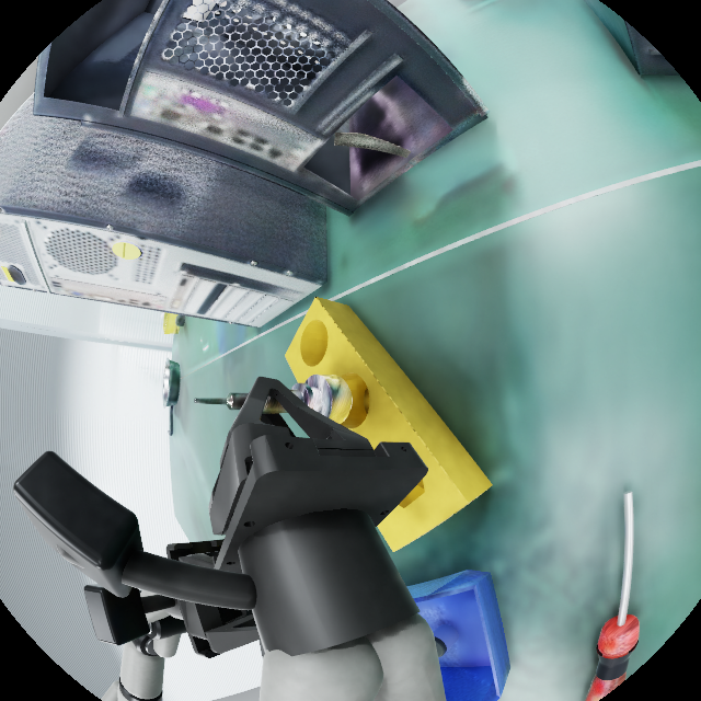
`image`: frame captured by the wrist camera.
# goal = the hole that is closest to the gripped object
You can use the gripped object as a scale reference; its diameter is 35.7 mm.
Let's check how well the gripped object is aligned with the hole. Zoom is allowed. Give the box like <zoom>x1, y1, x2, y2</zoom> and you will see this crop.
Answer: <zoom>120, 260, 400, 540</zoom>
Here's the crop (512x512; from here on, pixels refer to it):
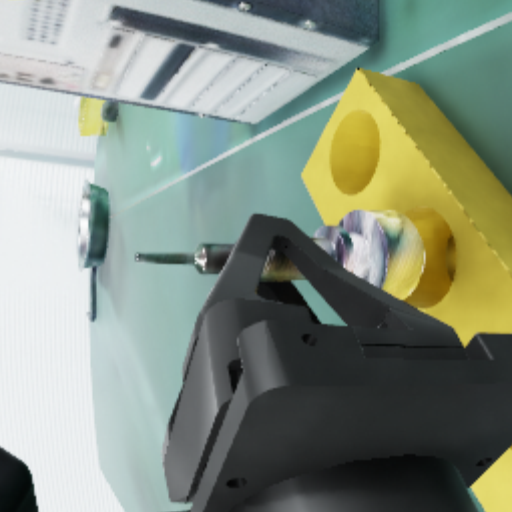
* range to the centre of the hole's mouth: 21.8 cm

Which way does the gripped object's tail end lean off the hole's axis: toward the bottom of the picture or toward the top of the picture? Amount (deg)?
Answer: down, 1 degree
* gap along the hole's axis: 5 mm
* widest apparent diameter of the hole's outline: 103 px
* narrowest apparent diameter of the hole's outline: 70 px

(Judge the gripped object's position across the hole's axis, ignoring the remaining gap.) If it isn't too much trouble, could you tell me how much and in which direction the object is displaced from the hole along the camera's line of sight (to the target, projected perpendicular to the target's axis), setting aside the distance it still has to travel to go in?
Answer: 4 mm away from the camera
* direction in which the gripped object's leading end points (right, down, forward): [0.72, 0.09, 0.69]
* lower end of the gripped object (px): (403, 255)

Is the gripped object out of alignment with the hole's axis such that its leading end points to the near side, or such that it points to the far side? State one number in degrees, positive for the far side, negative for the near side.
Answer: 1

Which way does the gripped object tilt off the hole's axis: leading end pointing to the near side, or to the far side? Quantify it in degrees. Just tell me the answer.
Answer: far side, 1 degree
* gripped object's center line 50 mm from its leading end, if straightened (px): (293, 254)
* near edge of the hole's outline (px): (457, 257)
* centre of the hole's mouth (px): (419, 257)
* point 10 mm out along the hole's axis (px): (400, 257)
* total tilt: 2 degrees
